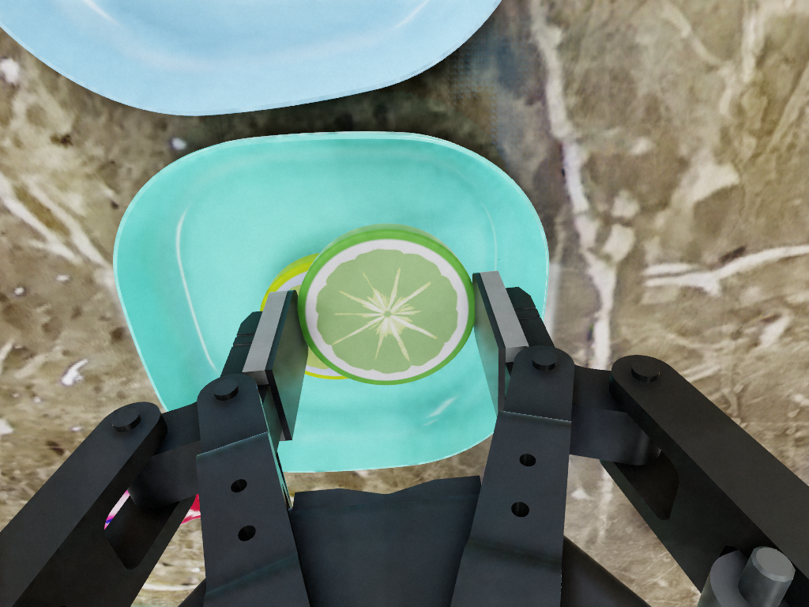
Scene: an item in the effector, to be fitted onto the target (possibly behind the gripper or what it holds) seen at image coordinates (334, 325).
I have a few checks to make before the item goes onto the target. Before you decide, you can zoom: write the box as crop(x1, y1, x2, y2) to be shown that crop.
crop(170, 90, 610, 530)
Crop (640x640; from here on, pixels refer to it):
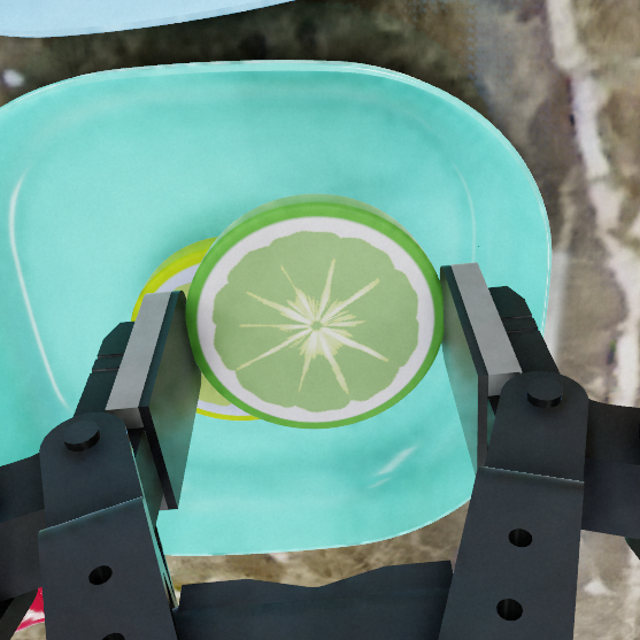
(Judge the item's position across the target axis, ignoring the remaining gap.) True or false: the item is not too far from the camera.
True
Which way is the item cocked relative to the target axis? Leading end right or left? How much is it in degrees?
1° right
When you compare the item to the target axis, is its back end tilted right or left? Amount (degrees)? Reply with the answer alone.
1° left
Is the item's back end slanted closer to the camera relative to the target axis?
yes
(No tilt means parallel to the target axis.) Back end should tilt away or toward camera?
away
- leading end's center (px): (315, 305)
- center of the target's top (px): (239, 342)
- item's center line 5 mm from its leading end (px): (316, 318)
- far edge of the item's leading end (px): (311, 403)
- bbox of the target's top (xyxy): [130, 250, 344, 421]
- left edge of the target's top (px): (128, 341)
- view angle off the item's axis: 29°
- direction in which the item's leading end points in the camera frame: [-0.05, -0.49, 0.87]
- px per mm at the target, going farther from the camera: 3.3
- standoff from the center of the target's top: 20.8 mm
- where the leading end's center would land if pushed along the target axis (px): (312, 254)
